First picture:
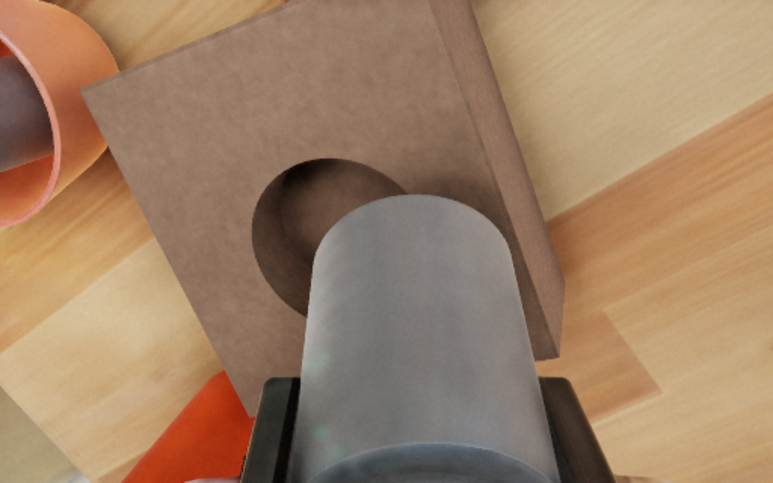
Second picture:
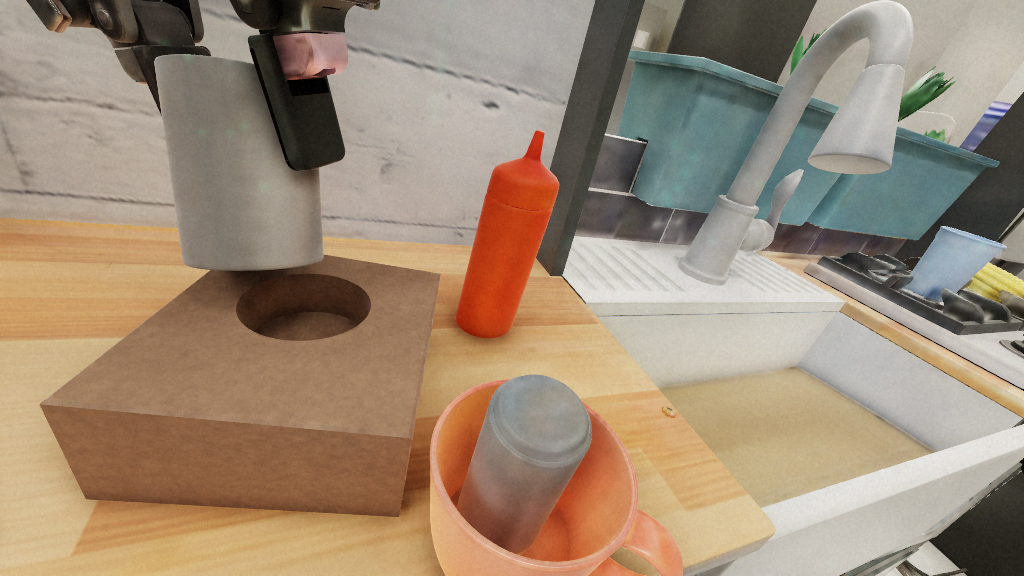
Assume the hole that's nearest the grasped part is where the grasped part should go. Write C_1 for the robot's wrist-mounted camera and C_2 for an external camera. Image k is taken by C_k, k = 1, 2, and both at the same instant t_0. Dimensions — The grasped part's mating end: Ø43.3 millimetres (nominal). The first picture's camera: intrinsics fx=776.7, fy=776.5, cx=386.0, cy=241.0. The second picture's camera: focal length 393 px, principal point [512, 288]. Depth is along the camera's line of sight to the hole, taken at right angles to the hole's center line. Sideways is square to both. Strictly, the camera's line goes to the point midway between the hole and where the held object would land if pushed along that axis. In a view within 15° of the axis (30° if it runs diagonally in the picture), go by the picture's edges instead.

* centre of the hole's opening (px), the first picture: [340, 248]
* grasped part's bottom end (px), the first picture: [412, 274]
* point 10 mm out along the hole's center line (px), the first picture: [327, 267]
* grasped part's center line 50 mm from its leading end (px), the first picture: [422, 469]
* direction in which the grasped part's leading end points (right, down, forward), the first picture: [-0.01, -0.61, 0.79]
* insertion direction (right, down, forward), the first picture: [0.24, -0.42, 0.88]
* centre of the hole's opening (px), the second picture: [308, 303]
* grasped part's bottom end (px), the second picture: [258, 260]
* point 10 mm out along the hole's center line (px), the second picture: [307, 280]
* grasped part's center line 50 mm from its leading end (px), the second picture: [245, 114]
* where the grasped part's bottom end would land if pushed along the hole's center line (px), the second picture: [261, 286]
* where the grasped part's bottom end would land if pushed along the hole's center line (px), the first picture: [423, 252]
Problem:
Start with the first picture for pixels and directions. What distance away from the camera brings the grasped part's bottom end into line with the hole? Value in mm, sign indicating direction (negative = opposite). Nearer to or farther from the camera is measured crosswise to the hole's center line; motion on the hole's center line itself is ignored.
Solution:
+10.3
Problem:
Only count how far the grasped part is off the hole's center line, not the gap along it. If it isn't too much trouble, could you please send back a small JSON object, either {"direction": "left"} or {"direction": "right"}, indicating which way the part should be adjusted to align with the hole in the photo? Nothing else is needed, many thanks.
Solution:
{"direction": "left"}
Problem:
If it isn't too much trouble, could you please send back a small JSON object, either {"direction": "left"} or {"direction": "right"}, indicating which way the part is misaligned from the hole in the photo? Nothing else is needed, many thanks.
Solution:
{"direction": "right"}
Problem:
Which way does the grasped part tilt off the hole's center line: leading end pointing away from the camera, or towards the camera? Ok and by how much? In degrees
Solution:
towards, 5°
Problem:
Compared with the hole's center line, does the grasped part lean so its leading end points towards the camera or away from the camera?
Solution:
towards
